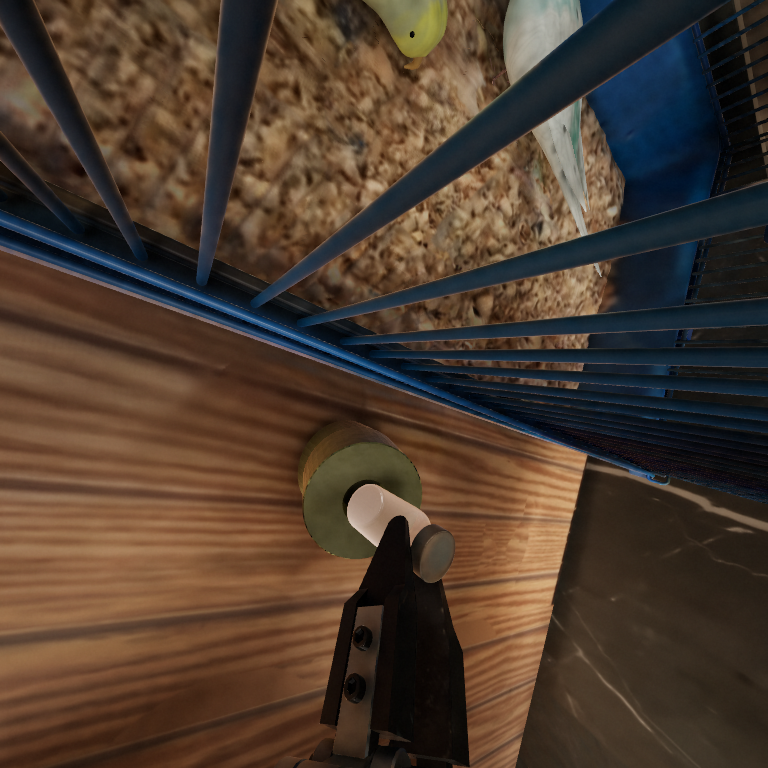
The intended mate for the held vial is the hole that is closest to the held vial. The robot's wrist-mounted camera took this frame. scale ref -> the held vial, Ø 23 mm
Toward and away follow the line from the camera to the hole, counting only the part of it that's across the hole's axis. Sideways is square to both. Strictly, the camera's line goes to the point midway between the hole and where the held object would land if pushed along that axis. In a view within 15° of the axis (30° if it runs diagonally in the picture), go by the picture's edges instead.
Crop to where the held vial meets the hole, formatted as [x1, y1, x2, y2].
[290, 430, 470, 610]
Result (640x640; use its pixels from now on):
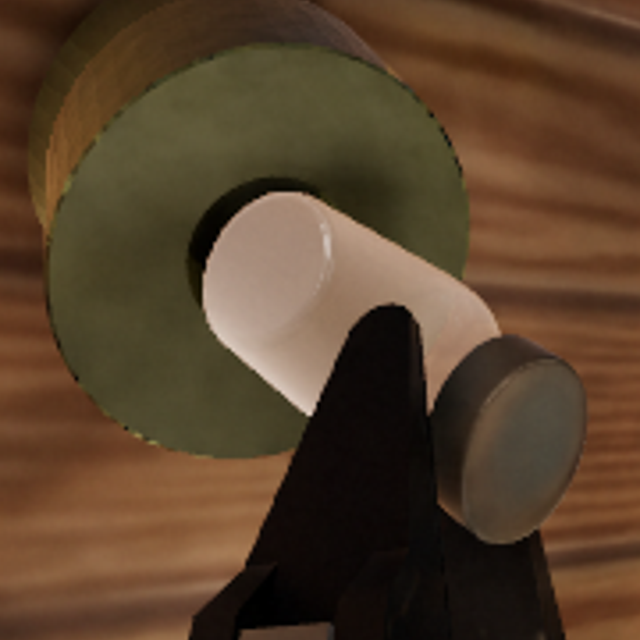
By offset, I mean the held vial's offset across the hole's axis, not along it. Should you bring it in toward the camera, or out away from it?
Out away from it
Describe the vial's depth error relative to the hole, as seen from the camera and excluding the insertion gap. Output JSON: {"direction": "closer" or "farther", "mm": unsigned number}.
{"direction": "closer", "mm": 1.7}
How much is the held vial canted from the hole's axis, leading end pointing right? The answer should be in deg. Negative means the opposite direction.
-21
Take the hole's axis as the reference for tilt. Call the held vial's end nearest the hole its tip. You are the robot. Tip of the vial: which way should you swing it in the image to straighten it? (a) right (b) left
a
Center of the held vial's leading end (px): (267,267)
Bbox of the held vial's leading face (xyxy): [199, 188, 330, 346]
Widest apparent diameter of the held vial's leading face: 167 px
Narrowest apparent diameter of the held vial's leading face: 120 px
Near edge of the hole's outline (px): (239,184)
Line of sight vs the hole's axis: 29°
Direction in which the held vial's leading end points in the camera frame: [-0.59, -0.06, 0.80]
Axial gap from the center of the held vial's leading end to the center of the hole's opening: 5.7 mm
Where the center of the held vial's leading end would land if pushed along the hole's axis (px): (260,248)
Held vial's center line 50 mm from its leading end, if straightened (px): (363,507)
